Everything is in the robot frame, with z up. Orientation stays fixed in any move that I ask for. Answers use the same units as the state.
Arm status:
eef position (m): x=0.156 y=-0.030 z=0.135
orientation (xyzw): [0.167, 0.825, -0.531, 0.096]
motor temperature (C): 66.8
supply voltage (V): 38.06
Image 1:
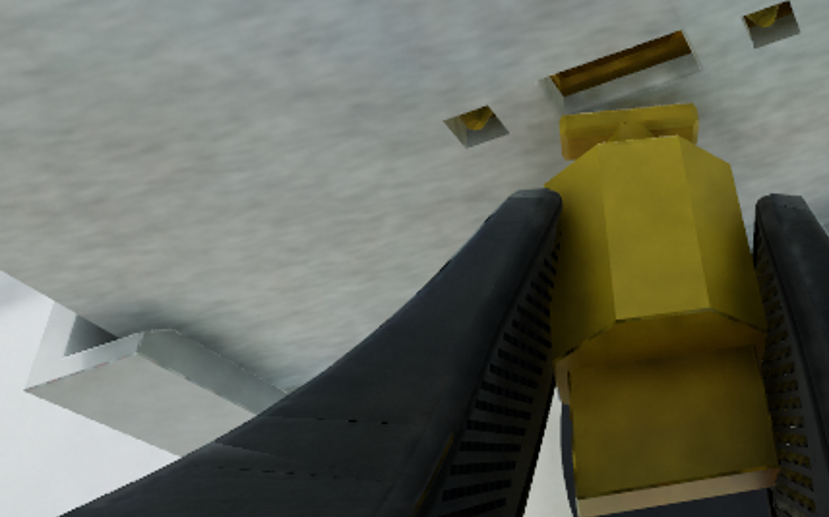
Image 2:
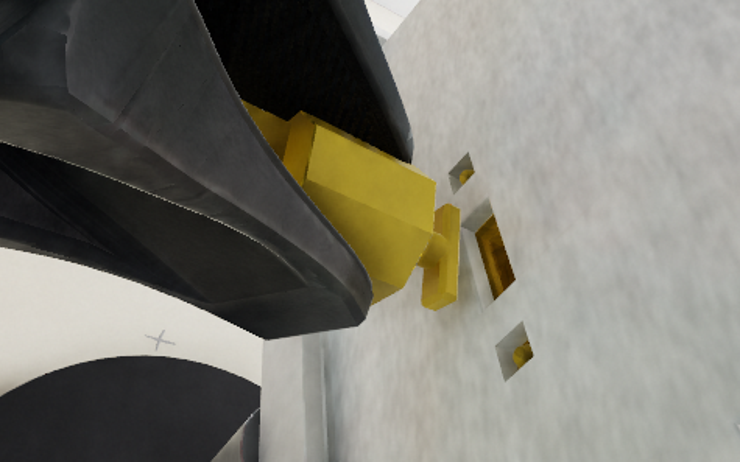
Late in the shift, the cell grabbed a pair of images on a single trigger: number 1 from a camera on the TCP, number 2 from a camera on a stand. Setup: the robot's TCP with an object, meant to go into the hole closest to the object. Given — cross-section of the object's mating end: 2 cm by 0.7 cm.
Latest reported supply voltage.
38.06 V
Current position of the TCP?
x=0.156 y=-0.030 z=0.135
